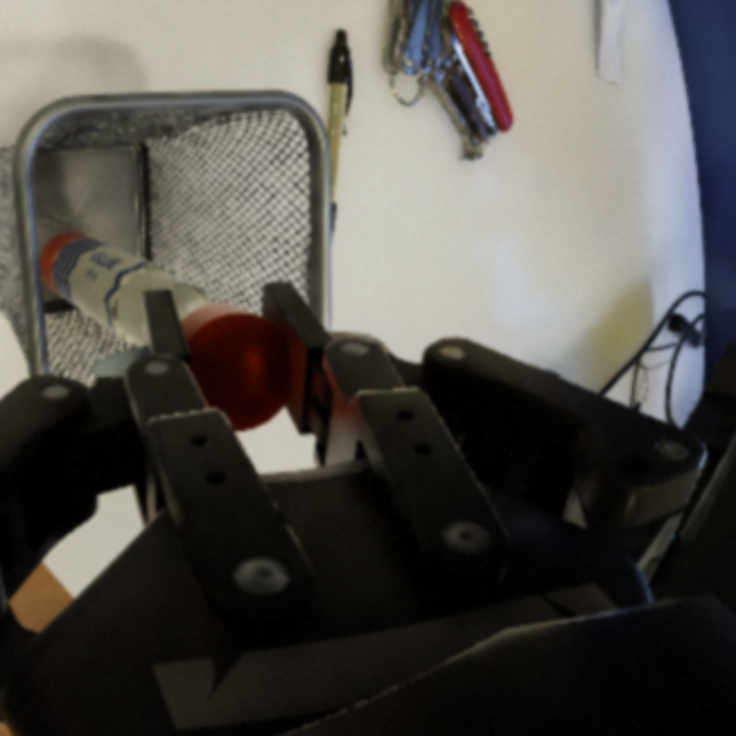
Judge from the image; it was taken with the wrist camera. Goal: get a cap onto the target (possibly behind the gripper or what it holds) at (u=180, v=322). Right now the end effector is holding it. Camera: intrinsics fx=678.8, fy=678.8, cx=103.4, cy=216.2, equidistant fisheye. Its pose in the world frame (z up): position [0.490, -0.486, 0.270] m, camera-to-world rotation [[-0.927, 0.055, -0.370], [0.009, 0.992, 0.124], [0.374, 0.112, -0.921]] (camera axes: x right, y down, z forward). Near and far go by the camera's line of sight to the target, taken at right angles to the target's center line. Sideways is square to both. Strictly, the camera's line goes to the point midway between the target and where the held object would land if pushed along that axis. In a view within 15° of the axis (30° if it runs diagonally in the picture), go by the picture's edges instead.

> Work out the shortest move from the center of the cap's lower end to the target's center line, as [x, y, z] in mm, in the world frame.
[-4.5, -0.7, 0.0]

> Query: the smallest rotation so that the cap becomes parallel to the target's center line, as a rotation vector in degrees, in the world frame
[-10, -21, 0]

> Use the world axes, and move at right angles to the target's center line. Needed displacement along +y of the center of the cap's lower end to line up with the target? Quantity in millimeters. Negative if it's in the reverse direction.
-0.7

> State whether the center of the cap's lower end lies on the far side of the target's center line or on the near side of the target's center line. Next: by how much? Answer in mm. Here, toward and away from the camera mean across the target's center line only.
3.5 mm to the near side

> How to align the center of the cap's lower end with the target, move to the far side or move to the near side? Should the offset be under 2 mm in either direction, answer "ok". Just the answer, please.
Far side

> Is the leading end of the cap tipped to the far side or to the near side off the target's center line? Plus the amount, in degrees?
23° to the far side

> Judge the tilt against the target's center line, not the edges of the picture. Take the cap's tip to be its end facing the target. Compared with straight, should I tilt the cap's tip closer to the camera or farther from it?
Closer to the camera.

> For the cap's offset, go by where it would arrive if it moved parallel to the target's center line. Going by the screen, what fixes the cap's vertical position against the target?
Bring it higher

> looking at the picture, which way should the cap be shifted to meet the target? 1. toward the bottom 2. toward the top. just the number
2

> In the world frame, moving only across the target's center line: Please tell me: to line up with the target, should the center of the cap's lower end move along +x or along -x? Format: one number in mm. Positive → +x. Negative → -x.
-4.5
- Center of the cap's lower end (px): (219, 356)
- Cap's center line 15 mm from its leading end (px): (231, 366)
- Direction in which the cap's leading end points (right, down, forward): [-0.01, 0.04, 1.00]
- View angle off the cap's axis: 14°
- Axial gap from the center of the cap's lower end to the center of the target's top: 29.6 mm
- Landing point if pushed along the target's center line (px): (166, 326)
